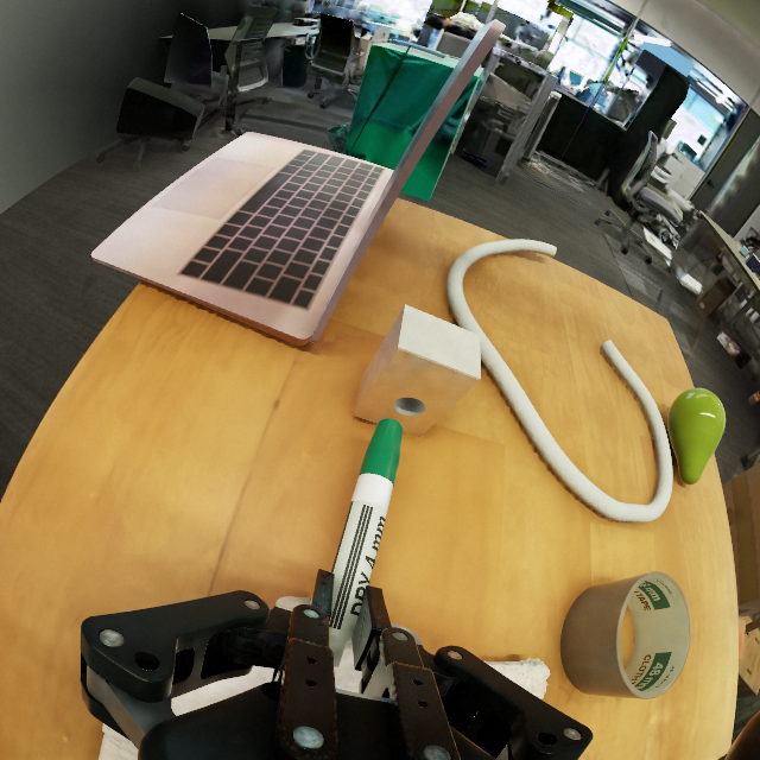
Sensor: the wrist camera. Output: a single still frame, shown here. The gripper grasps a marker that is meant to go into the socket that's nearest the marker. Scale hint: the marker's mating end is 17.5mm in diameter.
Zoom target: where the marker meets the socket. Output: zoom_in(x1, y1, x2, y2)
zoom_in(320, 330, 550, 560)
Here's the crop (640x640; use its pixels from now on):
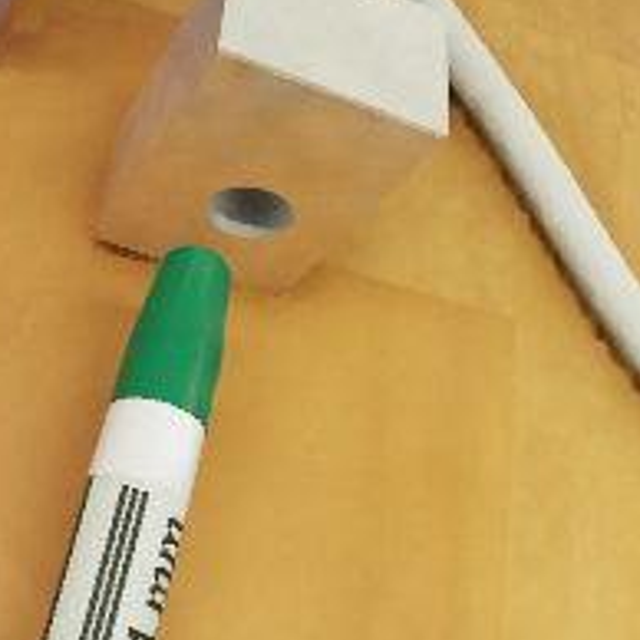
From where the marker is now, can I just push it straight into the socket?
No. Tilt the marker's tail end 6° right, pivoting on its leading end. Move the marker 8.5 mm right and 7.4 mm to the far side. Then push it straight in.
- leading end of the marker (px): (198, 261)
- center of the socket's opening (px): (250, 213)
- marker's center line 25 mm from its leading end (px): (166, 376)
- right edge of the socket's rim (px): (295, 220)
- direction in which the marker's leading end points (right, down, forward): [0.25, -0.75, 0.62]
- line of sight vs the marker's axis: 58°
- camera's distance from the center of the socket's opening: 22.0 cm
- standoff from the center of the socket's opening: 17.5 mm
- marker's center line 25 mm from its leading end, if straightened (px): (179, 380)
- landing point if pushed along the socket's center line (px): (210, 186)
